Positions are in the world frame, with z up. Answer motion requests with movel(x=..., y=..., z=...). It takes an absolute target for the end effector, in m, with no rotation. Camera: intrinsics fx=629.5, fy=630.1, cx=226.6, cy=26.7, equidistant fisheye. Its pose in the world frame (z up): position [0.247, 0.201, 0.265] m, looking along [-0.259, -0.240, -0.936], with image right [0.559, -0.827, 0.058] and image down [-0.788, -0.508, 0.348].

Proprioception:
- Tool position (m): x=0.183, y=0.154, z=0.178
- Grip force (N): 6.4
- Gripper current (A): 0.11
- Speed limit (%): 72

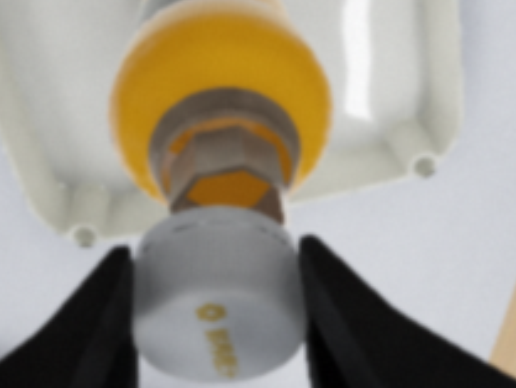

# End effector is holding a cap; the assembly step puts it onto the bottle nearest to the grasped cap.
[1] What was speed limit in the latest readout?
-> 72%
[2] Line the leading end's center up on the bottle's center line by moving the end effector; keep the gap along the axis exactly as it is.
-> movel(x=0.187, y=0.152, z=0.178)
